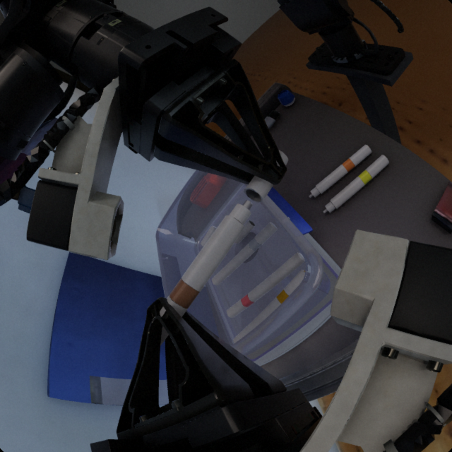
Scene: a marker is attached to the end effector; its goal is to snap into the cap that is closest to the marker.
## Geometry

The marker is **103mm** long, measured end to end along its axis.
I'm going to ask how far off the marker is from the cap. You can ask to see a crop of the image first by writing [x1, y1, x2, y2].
[190, 160, 290, 260]
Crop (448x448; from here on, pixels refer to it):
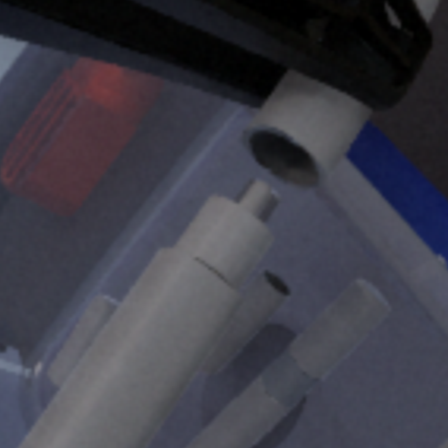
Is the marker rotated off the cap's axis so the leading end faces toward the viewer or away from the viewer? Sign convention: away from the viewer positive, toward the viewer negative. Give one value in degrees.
-5
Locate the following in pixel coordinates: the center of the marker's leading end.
[266, 183]
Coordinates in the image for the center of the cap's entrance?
[283, 158]
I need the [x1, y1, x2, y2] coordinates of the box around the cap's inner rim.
[249, 130, 318, 185]
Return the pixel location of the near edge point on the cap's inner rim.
[294, 143]
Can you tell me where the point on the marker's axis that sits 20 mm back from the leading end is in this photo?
[182, 303]
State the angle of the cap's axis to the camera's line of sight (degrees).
64
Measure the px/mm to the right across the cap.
7.3
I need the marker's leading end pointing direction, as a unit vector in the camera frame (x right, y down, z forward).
[0.57, -0.80, 0.18]
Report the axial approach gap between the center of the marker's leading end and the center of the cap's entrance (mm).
4.5
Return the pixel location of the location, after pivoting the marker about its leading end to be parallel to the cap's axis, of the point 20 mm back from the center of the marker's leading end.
[185, 301]
